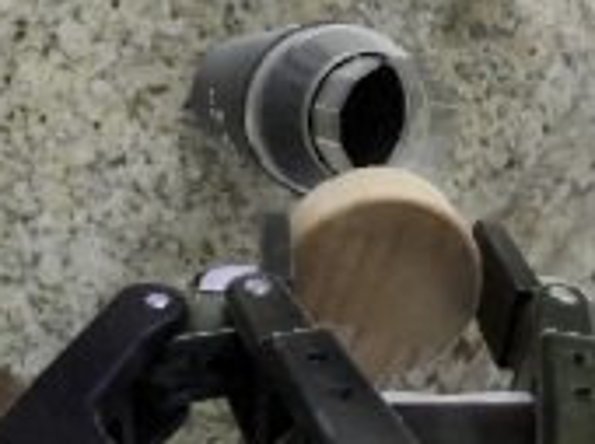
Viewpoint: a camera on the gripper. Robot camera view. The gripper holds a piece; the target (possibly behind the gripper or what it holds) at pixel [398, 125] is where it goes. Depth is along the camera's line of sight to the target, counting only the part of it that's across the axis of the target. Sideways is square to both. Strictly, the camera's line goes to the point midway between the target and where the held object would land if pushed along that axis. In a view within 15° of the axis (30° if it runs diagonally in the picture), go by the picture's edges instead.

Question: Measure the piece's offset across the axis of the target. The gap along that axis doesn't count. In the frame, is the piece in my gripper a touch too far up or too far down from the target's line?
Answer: down
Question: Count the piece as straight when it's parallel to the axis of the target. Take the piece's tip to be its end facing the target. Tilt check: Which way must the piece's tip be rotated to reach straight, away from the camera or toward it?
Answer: The tip must be rotated 10° toward the camera.
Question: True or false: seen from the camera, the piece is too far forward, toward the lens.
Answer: True
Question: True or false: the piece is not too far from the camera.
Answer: True
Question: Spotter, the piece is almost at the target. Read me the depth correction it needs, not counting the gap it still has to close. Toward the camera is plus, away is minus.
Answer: -4.9 mm
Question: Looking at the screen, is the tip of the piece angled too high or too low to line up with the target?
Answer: Too high
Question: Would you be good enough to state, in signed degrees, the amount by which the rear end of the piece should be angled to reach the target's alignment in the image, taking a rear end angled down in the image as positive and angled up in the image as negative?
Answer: -12°
